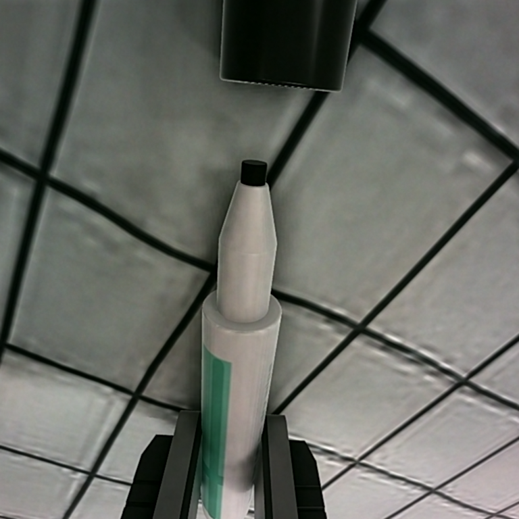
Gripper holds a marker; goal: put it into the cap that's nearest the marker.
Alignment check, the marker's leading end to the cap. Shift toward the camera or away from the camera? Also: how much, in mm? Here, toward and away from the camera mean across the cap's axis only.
Can't tell exactly from this view: probably between 12 mm toward and 7 mm away. A closer look or another angle would help.
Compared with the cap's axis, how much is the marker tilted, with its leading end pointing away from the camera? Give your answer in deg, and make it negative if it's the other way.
+1
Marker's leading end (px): (254, 162)
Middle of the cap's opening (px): (280, 86)
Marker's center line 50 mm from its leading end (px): (235, 386)
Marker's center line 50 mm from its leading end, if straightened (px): (236, 383)
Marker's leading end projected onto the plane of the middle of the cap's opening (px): (261, 84)
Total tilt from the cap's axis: 1 deg
